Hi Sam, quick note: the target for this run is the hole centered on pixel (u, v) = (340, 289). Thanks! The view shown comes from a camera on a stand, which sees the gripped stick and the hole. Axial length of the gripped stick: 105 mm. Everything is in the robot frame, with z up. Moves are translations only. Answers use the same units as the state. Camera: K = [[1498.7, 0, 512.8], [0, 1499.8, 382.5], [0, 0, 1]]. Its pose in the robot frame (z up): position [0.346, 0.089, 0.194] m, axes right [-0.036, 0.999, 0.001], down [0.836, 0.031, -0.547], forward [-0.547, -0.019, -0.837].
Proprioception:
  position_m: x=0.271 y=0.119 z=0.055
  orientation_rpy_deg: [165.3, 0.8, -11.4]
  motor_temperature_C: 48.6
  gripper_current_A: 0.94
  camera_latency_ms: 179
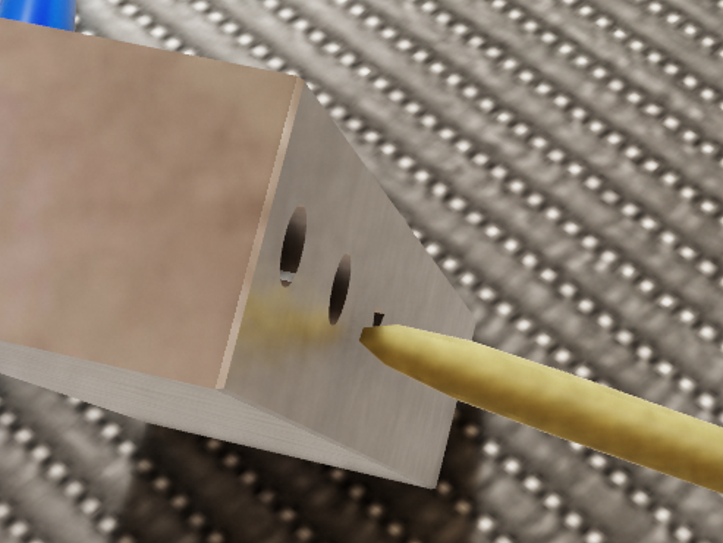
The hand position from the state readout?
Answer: x=0.271 y=0.119 z=0.055
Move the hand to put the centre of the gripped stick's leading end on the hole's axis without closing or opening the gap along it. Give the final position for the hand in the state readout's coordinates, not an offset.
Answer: x=0.271 y=0.119 z=0.062
